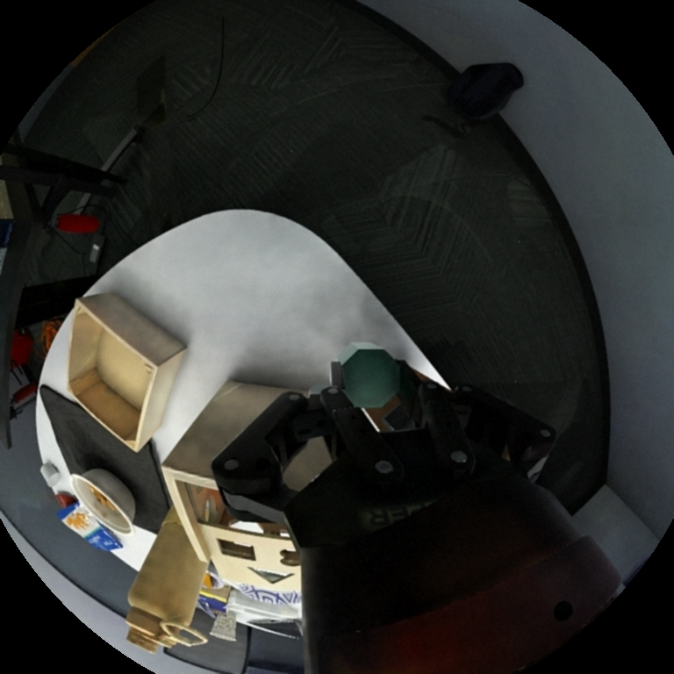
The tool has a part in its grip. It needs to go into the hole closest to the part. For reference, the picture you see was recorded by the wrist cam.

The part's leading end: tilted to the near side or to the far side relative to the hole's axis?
near side

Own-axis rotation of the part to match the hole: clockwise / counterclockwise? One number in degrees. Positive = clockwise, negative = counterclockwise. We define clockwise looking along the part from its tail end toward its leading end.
-2.7

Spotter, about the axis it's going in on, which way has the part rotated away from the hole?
Clockwise

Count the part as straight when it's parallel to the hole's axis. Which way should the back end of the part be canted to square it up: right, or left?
It should be canted right.

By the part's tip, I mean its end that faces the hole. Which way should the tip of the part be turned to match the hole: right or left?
Left

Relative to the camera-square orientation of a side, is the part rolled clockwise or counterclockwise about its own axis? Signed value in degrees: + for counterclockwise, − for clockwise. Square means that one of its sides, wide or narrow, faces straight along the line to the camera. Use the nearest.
-1.7

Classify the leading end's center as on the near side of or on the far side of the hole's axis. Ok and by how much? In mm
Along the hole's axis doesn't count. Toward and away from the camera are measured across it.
9 mm to the far side

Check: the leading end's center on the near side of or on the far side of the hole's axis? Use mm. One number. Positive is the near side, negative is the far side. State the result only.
-9

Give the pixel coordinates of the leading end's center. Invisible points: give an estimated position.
(384, 390)

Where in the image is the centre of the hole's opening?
(414, 412)

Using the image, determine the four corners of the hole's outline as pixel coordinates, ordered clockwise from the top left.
(383, 418), (421, 385), (450, 405), (405, 444)

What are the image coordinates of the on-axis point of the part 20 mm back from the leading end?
(364, 370)

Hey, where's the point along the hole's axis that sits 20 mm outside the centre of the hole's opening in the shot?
(400, 393)

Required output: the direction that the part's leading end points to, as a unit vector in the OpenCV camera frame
[0.69, 0.71, 0.11]

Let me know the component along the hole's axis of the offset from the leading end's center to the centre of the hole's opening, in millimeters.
25

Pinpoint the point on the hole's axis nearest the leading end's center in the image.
(396, 388)

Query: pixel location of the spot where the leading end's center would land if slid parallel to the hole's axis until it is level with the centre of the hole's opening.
(402, 413)

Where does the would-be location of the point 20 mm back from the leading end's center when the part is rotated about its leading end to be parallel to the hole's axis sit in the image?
(367, 369)
